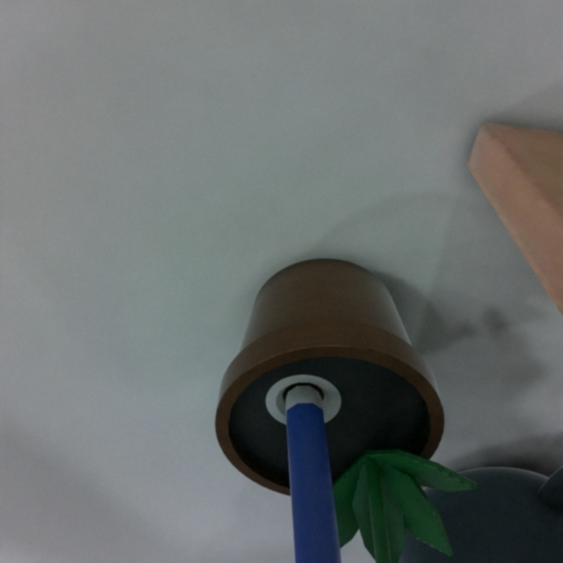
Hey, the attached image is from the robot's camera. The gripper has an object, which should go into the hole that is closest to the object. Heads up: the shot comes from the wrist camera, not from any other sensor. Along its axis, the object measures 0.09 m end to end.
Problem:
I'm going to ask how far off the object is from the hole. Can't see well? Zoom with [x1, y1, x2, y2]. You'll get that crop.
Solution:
[200, 340, 370, 510]
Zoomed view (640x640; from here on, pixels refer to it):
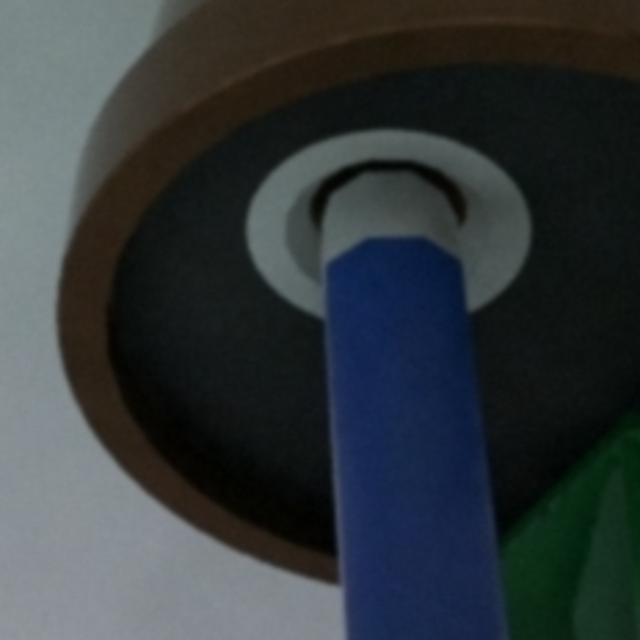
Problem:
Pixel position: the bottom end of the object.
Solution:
(385, 207)
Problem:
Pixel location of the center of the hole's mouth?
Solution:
(388, 233)
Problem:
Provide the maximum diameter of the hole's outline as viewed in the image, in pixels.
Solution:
194
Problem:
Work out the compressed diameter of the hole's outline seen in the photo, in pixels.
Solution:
136
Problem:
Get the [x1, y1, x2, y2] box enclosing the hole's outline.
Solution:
[292, 163, 485, 300]
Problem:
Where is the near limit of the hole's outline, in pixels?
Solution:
(388, 163)
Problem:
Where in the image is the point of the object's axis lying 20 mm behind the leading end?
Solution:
(406, 431)
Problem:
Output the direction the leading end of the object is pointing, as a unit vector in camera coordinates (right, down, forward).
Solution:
[-0.04, -0.62, 0.78]
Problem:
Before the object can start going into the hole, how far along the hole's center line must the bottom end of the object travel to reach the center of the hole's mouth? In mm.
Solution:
1.4 mm
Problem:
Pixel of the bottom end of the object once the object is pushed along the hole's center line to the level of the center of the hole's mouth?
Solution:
(385, 193)
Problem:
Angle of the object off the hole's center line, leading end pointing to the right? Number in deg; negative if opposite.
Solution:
-4
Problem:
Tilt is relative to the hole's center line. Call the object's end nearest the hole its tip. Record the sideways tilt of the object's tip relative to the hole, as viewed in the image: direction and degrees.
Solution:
Left, 4°
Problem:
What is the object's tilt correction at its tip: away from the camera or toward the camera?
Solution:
The tip needs 4° away from the camera.
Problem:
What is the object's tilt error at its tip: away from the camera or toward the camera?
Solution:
The tip is off by 4° toward the camera.
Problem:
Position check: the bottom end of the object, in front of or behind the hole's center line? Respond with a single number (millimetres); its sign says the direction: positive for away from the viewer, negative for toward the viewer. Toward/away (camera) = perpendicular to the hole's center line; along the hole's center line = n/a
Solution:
-4.4
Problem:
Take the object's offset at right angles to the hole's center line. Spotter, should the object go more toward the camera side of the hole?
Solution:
No
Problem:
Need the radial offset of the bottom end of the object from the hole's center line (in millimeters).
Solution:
4.4
